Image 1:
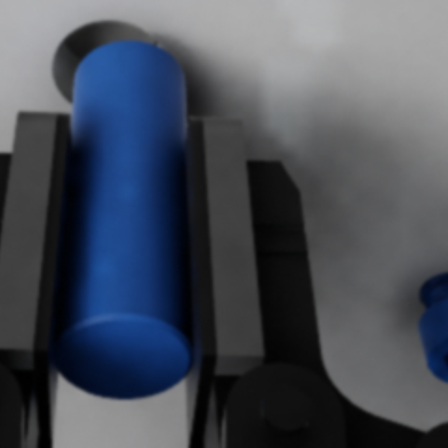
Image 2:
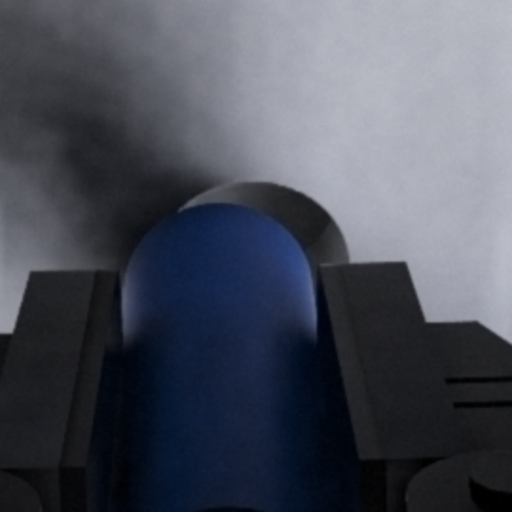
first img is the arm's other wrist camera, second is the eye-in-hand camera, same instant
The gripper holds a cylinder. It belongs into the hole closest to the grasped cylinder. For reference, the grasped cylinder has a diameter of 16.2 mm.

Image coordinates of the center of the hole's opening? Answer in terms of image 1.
(109, 70)
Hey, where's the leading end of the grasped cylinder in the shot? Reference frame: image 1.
(129, 81)
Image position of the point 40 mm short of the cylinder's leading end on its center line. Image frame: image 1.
(124, 298)
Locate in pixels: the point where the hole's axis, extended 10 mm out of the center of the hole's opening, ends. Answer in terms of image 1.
(108, 109)
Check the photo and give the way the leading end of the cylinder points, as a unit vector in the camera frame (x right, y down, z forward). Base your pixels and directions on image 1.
[0.02, -0.67, 0.74]
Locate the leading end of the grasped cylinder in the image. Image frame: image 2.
(218, 287)
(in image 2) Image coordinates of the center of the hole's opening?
(251, 267)
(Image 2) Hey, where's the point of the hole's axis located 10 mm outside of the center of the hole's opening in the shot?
(254, 331)
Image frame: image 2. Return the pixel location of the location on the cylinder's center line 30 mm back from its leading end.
(223, 468)
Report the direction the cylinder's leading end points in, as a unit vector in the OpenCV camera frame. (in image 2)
[-0.01, -0.25, 0.97]
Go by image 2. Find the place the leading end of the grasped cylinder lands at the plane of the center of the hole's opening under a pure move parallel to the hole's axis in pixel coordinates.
(218, 269)
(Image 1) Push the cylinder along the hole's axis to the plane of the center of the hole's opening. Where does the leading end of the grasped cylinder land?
(129, 70)
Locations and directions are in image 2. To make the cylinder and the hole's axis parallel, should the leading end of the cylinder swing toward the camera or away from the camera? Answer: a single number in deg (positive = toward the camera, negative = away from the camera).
7
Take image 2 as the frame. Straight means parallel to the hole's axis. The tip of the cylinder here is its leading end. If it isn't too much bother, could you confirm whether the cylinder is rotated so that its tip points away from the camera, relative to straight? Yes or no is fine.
Yes
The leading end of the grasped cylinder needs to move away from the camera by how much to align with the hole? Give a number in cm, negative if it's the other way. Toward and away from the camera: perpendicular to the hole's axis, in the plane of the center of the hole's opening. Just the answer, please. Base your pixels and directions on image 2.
-0.01
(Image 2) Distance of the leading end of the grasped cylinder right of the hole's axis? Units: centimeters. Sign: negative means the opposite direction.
-0.30
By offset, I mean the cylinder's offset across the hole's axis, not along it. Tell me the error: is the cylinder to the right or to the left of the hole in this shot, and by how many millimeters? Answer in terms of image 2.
To the left, 3.0 millimeters
